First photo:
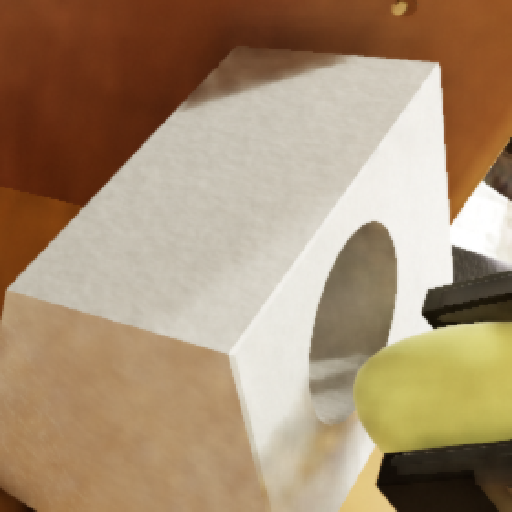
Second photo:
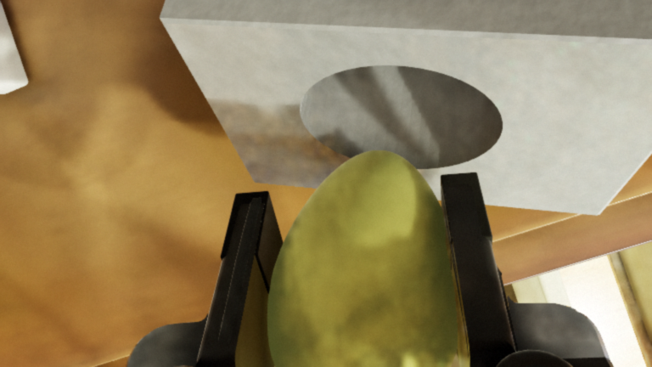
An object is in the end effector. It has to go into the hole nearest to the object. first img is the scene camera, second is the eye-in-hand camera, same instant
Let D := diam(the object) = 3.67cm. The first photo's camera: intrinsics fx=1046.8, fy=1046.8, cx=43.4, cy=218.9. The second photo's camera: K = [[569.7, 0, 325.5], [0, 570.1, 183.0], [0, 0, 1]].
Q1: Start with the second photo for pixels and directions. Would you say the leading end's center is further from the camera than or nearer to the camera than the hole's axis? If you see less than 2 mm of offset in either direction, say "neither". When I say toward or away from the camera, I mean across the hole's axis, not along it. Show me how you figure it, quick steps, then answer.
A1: The second photo: leading end at (382, 154), hole at (398, 125)
The first photo: leading end at (356, 383), hole at (355, 323)
Let g be the gap along the axis, d the offset away from the second photo's camera, and s the offset to the right in the second photo
s ≈ -2.3 mm
In the second photo it looks 6.4 mm out along the axis: 0.87 g + 0.5 d + 0.01 s = 6.4
In the first photo it looks 10.9 mm across the axis (down is positive): 0.74 d - 0.67 s = 10.9
Solving: g = 0.1 mm, d = 12.6 mm
So: further
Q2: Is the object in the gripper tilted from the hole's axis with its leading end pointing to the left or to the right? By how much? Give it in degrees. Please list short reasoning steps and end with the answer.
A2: Leading end at (382, 154)
30 mm back along its center line: (366, 292)
If it were straight, that would be at (364, 292)
The difference has a component of 1.4 px to the right
At about 5.21 px/mm, that's 1.4 / 5.21 = 0.3 mm
Its back end leans asin(0.3 / 30) = 1° that way, so its leading end points to the left
So: 1° left
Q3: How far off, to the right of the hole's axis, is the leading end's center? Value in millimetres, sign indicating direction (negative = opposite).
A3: -2.3
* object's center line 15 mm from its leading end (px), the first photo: (435, 405)
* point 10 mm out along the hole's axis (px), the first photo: (409, 337)
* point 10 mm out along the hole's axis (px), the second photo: (392, 172)
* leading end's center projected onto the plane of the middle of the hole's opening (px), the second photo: (383, 153)
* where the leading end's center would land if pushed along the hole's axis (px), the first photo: (355, 382)
